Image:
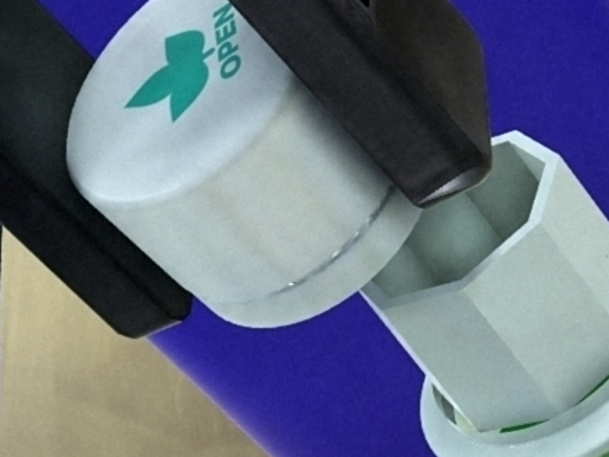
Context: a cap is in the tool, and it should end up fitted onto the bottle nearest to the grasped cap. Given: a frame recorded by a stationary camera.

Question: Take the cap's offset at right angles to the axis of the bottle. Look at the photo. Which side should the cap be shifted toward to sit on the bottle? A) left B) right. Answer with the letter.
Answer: B
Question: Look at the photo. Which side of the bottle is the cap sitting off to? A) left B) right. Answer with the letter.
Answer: A
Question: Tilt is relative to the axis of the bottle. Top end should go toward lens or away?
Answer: away
